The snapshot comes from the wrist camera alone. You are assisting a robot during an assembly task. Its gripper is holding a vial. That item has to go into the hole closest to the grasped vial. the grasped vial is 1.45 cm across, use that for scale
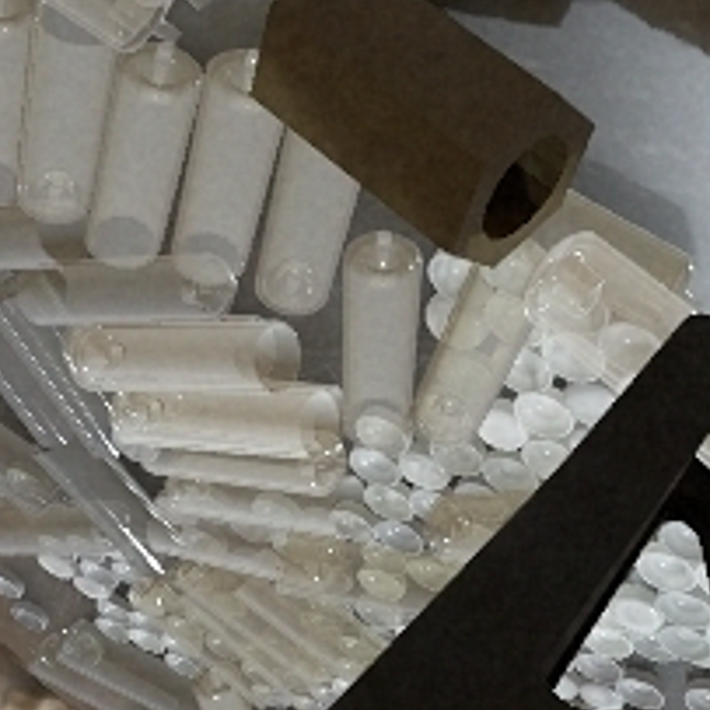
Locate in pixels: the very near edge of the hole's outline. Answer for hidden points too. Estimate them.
(505, 170)

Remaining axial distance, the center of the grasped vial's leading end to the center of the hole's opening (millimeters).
4.9 mm

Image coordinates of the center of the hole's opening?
(526, 188)

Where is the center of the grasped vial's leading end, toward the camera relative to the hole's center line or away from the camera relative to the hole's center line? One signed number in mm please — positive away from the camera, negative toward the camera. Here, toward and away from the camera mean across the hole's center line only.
1.7

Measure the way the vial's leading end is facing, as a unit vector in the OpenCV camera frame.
[-0.75, -0.58, 0.31]

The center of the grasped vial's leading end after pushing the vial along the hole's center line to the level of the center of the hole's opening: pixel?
(501, 230)

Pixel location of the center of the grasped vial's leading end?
(528, 251)

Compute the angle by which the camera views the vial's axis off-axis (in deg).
69
